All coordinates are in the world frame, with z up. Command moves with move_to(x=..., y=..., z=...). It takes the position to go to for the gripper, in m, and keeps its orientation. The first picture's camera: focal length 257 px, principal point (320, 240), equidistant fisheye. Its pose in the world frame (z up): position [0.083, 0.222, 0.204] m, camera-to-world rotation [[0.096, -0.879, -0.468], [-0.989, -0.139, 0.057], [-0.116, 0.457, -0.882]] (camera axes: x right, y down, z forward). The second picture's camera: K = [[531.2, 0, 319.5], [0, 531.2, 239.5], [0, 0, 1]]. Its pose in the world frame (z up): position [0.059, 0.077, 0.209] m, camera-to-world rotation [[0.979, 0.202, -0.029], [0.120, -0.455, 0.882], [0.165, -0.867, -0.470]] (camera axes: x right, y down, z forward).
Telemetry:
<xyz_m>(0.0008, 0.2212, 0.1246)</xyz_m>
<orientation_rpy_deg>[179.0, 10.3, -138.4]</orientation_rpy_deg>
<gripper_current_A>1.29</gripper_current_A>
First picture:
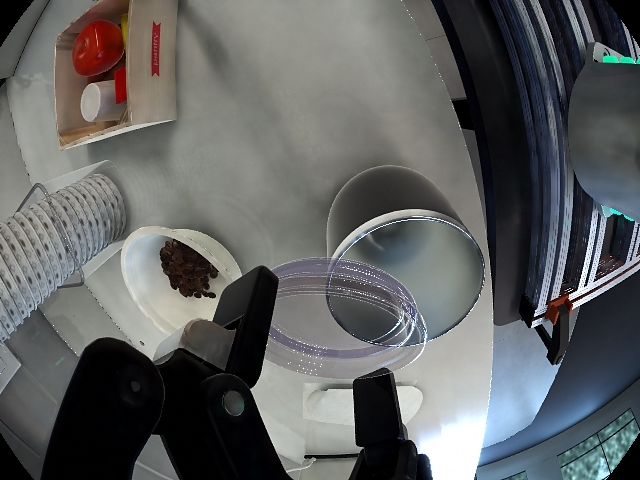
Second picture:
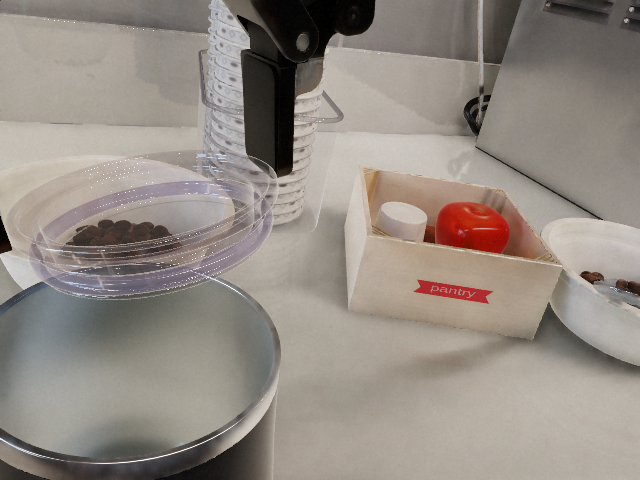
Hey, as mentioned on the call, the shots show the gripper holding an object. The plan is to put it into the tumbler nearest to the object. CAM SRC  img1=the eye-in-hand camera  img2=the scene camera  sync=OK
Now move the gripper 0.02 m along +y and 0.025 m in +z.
move_to(x=0.0008, y=0.2412, z=0.1496)
